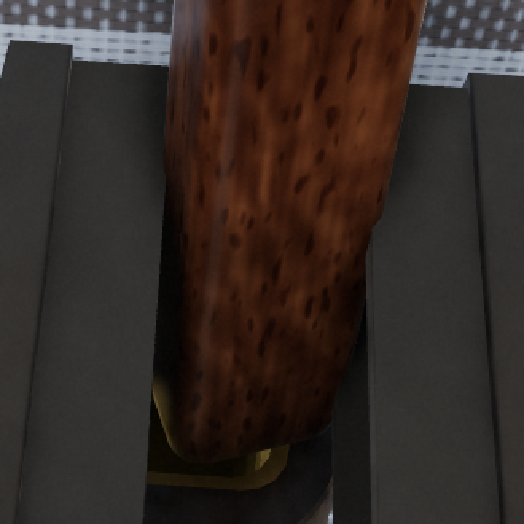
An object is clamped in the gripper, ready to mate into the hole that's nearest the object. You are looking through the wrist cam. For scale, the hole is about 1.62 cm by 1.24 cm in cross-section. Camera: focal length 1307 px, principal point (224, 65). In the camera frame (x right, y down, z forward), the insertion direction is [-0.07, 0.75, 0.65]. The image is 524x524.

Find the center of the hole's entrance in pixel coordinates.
(177, 408)
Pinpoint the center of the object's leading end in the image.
(241, 416)
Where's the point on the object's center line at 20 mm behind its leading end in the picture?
(262, 262)
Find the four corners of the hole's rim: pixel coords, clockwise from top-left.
(90, 343), (272, 356), (272, 480), (73, 466)
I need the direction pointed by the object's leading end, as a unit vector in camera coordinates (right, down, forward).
[-0.07, 0.75, 0.65]
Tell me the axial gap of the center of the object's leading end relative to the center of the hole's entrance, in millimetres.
0.0
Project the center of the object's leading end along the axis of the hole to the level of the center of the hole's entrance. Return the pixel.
(241, 416)
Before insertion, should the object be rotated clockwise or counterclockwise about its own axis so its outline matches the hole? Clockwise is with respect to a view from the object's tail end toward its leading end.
Clockwise
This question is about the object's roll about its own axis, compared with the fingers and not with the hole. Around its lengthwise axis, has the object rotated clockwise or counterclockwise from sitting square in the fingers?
Counterclockwise
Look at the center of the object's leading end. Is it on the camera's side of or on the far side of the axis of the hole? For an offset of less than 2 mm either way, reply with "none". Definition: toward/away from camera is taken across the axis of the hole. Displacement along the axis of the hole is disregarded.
none
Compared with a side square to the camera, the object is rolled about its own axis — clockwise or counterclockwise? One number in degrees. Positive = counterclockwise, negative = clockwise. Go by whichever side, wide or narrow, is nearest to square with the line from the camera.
25
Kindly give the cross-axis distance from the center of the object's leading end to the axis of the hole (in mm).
5.5
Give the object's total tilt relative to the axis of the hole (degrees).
0
